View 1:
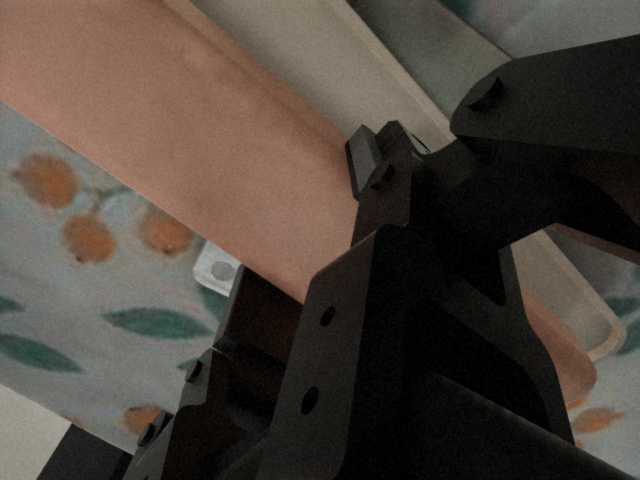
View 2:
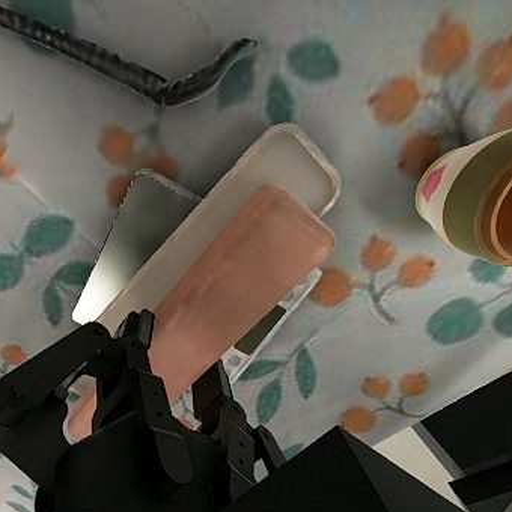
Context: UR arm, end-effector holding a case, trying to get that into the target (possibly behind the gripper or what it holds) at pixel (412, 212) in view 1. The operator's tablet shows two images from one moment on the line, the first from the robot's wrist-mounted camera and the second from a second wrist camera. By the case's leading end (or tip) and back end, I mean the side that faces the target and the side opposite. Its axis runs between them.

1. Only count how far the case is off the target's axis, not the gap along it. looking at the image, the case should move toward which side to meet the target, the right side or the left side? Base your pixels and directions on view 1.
the right side
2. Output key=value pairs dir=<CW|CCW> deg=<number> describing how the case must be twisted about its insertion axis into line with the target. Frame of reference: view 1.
dir=CW deg=5
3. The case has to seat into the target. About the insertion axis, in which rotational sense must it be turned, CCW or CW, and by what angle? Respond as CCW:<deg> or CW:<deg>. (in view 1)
CW:5
